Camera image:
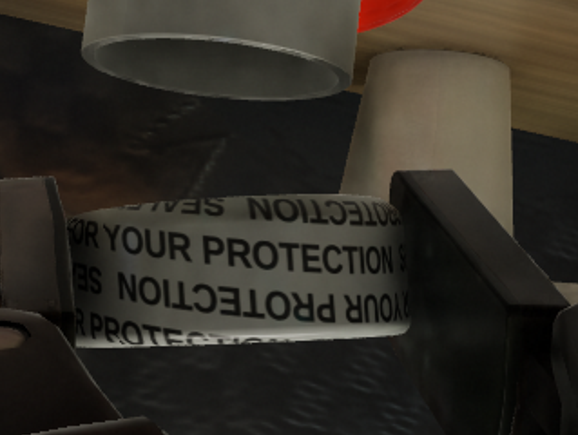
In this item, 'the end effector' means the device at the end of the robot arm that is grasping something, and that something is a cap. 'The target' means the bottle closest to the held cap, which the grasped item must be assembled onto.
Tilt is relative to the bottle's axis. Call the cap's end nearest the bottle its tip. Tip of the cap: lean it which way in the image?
Right
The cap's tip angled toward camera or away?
toward
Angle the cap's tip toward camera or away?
away
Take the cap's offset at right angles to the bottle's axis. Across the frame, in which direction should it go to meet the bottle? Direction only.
left
